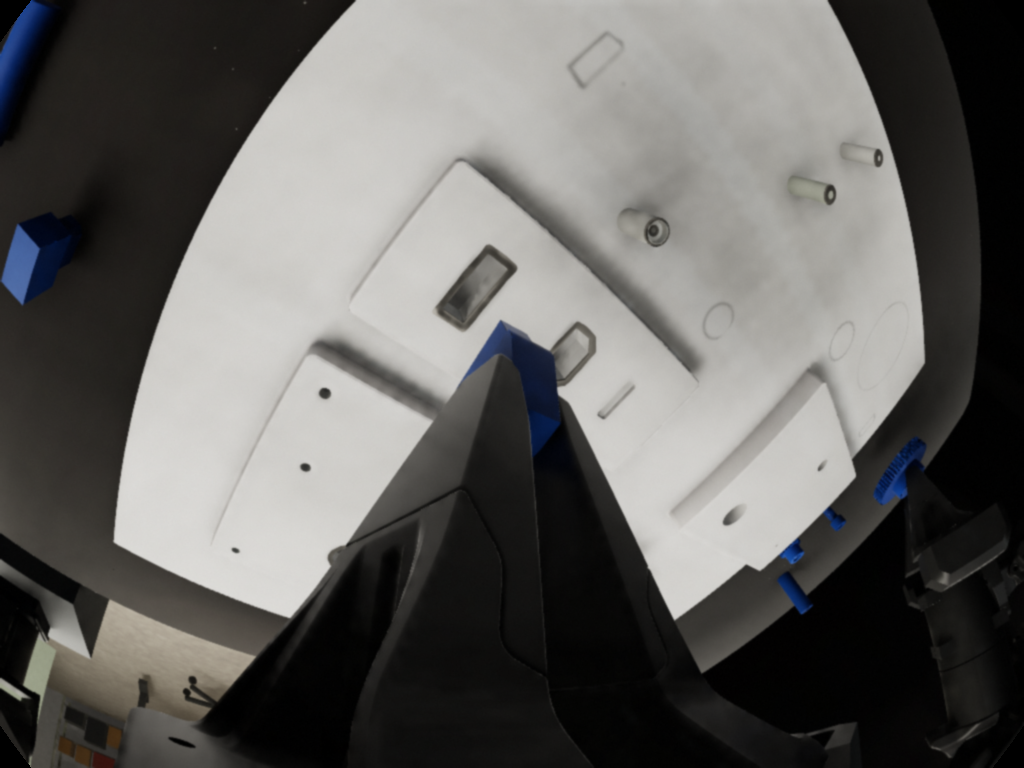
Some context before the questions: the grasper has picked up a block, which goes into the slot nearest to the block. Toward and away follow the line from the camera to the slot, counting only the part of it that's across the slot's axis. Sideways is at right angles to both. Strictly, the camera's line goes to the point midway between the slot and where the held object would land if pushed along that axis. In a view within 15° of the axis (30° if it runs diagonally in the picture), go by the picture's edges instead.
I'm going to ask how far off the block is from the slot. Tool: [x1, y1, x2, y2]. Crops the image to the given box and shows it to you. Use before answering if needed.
[340, 180, 610, 450]
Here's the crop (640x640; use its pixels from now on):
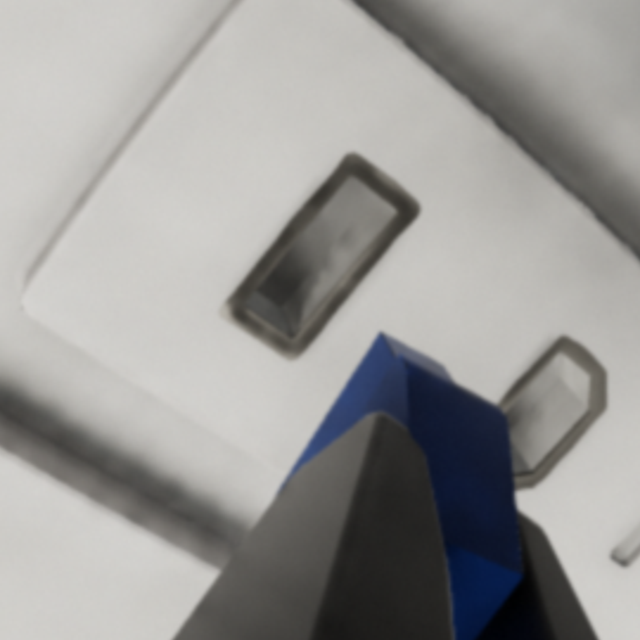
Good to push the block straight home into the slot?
No. Twist the block 8° clockwise, as seen from its rear end. Move the block 4.1 mm to the right and 5.3 mm toward the viewer. Then guide it straight in.
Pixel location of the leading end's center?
(356, 432)
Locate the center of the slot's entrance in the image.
(320, 259)
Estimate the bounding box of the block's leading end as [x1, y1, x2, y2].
[273, 331, 443, 525]
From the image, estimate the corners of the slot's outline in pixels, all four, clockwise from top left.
(350, 173), (400, 212), (293, 340), (242, 305)
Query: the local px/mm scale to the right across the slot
8.8
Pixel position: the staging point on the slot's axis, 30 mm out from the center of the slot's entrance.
(376, 366)
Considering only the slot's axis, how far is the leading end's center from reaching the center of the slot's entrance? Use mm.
29.8 mm
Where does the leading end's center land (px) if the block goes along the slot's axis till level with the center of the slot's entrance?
(306, 313)
